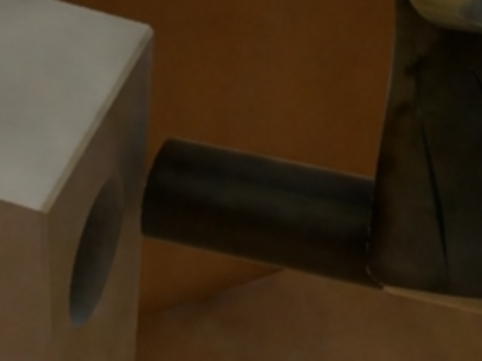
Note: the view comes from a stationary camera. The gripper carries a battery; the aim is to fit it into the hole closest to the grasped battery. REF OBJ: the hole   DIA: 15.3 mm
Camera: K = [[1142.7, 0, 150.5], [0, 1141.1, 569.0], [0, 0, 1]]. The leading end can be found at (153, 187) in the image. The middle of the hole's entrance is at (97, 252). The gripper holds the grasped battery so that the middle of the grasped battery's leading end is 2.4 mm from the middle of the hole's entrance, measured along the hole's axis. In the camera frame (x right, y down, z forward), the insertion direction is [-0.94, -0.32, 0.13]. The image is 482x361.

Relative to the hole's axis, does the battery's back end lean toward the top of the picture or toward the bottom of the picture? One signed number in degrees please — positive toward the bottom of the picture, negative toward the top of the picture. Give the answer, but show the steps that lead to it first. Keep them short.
Leading end at (153, 187)
20 mm back along its center line: (341, 228)
If it were straight, that would be at (338, 240)
The difference has a component of 11.9 px toward the top of the picture
At about 10.38 px/mm, that's 11.9 / 10.38 = 1.1 mm
Its back end leans asin(1.1 / 20) = 3° that way, so its leading end points toward the bottom of the picture
Final answer: -3

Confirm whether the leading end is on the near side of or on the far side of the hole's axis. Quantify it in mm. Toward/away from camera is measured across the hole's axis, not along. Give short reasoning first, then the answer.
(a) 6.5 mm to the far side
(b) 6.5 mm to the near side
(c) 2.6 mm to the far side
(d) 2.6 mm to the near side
Leading end at (153, 187), hole at (97, 252)
Gap along the axis ≈ 2.4 mm
Pushed straight in, it lands at (132, 180)
Its miss has a component of 15.7 px to the far side
Scale that way ≈ 2.4 px/mm
Offset = 15.7 / 2.4 = 6.5 mm
Final answer: a

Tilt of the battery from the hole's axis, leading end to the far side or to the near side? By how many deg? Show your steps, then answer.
If it were straight, the battery would be seen about 77° from end-on
It's seen about 75° from end-on
Its back end leans 77 - 75 = 2° to the near side, so its leading end points to the far side
Final answer: Far side, 2 degrees
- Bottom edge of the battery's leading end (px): (142, 238)
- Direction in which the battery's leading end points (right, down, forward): [-0.94, -0.27, 0.19]
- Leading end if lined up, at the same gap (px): (119, 258)
